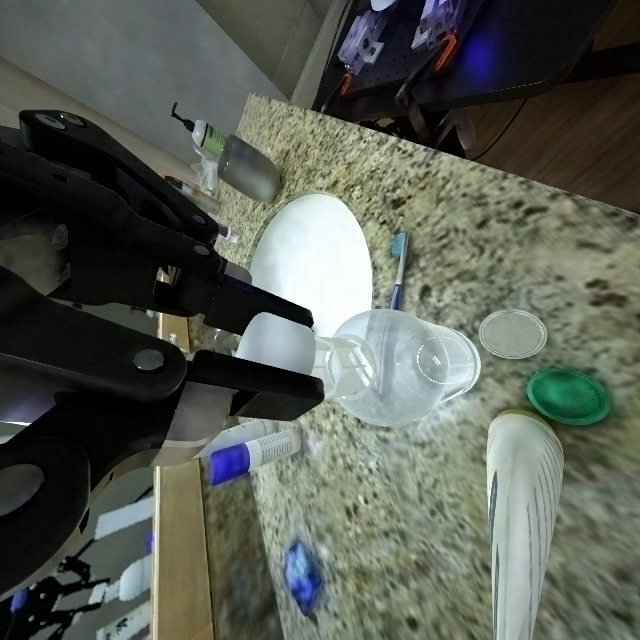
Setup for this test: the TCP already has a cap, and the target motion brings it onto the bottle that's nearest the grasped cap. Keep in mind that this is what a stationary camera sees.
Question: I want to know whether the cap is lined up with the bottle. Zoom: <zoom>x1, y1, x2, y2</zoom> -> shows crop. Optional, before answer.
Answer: <zoom>210, 310, 380, 480</zoom>
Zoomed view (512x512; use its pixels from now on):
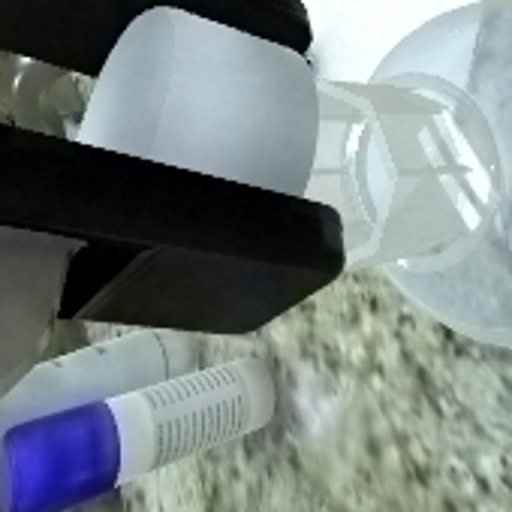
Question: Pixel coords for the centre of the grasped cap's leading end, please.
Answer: (254,155)
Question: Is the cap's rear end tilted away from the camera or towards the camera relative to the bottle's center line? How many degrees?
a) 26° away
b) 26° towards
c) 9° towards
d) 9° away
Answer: d
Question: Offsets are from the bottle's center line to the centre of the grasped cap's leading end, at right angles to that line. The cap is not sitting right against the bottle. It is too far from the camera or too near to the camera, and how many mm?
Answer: Too far from the camera, by 8.1 mm.
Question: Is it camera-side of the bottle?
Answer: No.
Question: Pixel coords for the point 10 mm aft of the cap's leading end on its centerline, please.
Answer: (183,136)
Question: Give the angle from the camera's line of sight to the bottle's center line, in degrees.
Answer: 46°
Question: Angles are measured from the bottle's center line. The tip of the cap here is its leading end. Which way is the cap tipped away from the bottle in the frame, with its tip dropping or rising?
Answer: dropping
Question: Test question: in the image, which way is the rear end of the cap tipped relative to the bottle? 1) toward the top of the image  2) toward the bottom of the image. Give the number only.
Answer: 1
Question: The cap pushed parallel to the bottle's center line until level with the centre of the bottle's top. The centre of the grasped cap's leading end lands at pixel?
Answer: (279,154)
